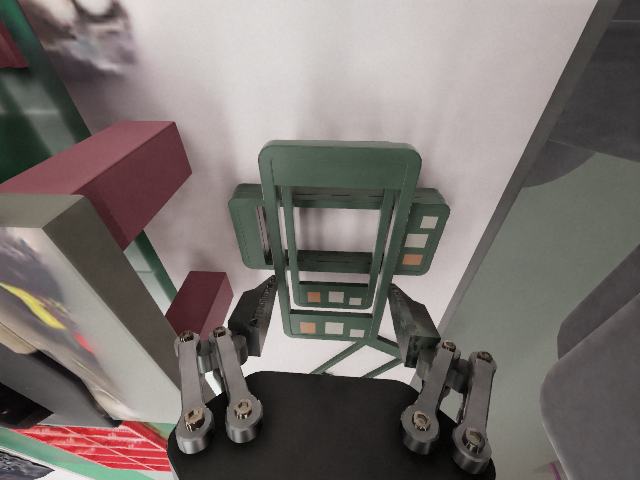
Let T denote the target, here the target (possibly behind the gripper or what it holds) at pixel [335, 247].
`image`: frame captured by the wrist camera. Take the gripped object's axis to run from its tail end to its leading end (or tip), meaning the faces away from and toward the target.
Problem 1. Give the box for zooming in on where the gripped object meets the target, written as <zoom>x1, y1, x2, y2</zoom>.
<zoom>120, 0, 510, 390</zoom>
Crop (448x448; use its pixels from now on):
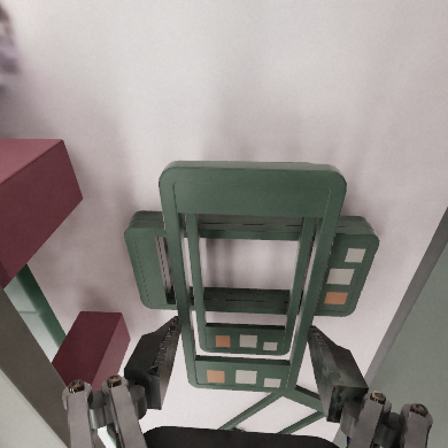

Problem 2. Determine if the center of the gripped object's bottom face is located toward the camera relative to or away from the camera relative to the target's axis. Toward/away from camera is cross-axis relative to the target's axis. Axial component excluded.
Toward

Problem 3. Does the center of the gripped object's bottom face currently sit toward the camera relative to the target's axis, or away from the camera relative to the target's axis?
Toward

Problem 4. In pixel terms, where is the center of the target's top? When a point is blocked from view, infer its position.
(247, 284)

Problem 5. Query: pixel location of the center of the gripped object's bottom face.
(245, 304)

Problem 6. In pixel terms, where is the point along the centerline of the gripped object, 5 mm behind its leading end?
(245, 311)

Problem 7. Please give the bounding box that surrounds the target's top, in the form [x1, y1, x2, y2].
[178, 164, 327, 357]

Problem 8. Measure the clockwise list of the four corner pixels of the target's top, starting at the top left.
(178, 164), (327, 167), (289, 357), (199, 353)

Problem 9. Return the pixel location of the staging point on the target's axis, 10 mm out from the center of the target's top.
(246, 294)

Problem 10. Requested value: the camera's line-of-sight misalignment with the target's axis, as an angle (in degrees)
42 deg

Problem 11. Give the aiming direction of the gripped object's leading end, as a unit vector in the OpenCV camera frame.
[0.06, -0.64, 0.76]

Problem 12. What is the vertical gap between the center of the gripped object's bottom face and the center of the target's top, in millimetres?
34.8 mm
